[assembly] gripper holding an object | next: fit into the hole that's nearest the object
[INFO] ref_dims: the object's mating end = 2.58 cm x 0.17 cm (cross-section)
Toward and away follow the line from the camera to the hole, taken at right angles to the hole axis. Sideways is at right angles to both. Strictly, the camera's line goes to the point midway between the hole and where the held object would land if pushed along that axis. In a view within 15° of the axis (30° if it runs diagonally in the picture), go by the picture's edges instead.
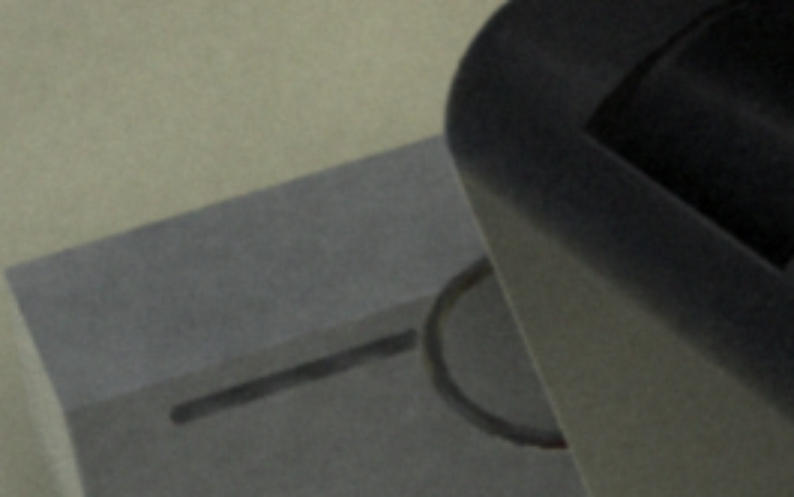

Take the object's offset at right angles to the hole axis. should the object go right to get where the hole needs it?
no
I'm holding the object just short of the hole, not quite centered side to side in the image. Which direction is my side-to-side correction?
Leftward.
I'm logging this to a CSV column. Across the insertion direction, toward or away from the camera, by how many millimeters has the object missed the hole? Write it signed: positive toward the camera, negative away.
2.2
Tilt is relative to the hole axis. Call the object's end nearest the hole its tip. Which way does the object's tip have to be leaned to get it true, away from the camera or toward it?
Away
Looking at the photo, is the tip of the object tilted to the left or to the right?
To the left.
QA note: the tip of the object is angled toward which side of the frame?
Left
